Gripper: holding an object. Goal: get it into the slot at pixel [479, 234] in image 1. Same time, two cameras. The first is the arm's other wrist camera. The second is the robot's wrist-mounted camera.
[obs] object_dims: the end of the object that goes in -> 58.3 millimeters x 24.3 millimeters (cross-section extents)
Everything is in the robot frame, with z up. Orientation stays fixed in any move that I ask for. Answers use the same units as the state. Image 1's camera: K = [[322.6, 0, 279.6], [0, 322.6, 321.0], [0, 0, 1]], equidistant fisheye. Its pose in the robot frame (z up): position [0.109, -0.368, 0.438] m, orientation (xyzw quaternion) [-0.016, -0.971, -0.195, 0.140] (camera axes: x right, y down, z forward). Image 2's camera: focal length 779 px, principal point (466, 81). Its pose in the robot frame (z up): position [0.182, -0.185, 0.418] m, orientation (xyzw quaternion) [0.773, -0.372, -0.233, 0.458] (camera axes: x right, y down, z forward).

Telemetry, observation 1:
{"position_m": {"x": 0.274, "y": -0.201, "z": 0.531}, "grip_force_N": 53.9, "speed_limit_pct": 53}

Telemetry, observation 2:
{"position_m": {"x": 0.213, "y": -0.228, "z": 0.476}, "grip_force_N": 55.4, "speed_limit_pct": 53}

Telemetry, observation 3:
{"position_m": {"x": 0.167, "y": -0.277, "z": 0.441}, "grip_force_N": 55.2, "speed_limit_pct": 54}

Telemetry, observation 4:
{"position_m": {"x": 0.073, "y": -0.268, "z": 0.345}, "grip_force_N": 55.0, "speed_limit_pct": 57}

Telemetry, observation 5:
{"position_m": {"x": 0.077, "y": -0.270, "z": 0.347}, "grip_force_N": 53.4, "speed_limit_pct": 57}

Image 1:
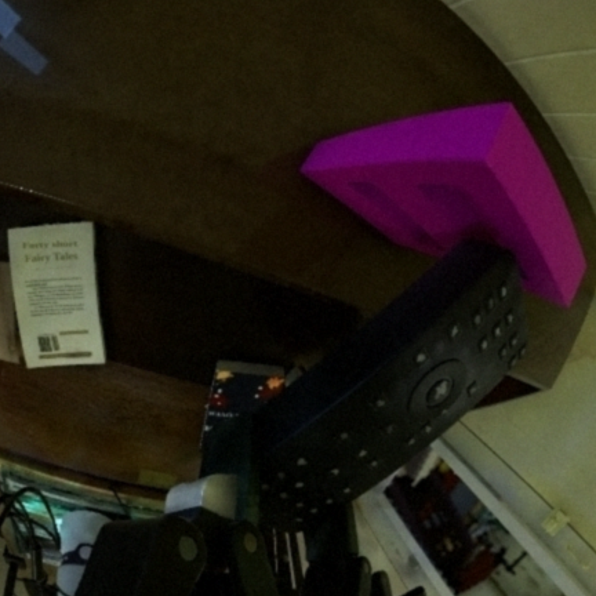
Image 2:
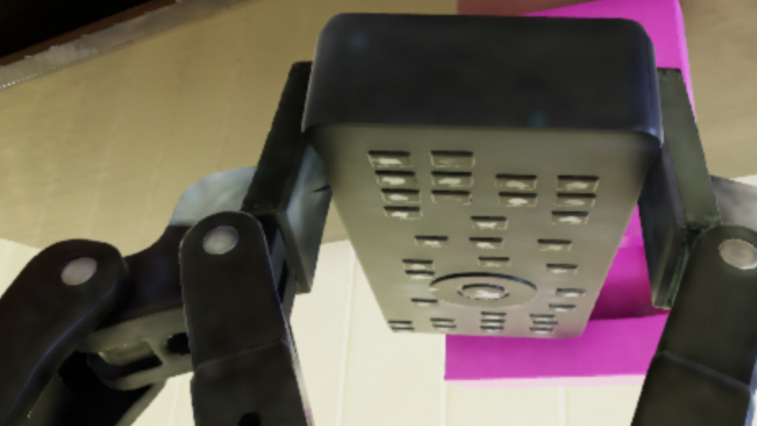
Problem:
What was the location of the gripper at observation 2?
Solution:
{"x": 0.213, "y": -0.228, "z": 0.476}
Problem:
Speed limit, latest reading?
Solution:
57%
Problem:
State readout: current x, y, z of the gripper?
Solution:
{"x": 0.077, "y": -0.270, "z": 0.347}
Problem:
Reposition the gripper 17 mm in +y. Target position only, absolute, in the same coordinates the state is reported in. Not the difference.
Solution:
{"x": 0.077, "y": -0.253, "z": 0.347}
